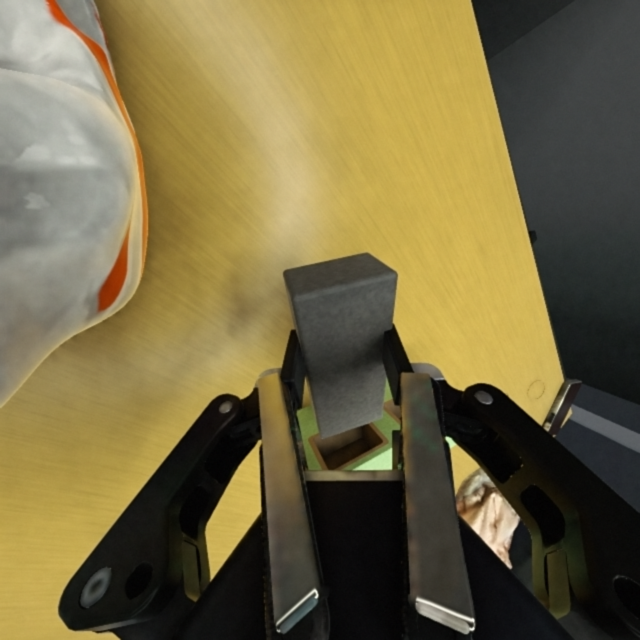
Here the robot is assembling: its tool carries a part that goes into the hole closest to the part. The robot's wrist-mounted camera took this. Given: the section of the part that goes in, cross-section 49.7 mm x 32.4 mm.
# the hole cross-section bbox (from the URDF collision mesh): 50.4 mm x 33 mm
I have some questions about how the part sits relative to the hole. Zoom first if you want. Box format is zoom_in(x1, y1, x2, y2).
zoom_in(150, 170, 530, 550)
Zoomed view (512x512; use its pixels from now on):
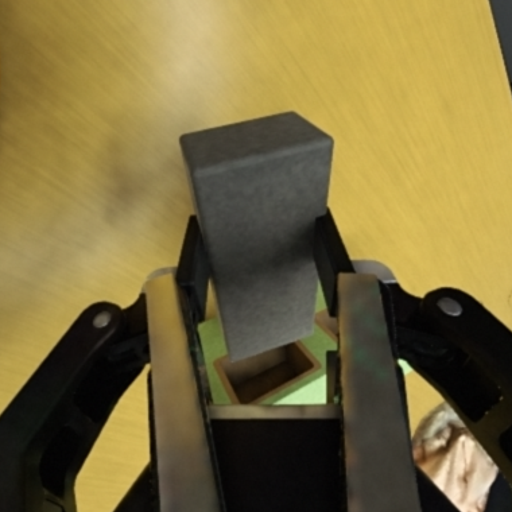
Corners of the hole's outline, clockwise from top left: (218, 361), (284, 330), (316, 366), (241, 407)
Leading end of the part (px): (263, 324)
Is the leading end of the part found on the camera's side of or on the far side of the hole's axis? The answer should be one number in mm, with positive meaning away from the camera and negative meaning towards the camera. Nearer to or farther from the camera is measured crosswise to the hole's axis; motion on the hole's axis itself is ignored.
3
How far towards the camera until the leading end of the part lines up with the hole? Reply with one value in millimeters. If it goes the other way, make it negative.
3
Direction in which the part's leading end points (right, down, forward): [0.11, 0.80, 0.58]
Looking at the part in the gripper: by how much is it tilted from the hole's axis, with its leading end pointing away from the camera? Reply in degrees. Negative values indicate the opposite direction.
15
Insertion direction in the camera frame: [0.11, 0.93, 0.36]
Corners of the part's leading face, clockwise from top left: (217, 314), (290, 292), (314, 336), (231, 364)
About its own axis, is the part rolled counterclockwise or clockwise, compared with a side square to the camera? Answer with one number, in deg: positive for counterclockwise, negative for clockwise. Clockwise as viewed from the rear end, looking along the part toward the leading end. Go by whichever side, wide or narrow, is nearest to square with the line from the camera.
16
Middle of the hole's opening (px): (265, 364)
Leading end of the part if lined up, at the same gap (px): (262, 328)
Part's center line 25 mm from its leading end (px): (261, 299)
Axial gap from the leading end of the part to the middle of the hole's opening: 29 mm
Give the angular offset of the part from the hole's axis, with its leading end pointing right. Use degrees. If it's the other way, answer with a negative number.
0
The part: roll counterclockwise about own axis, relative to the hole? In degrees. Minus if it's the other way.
-11
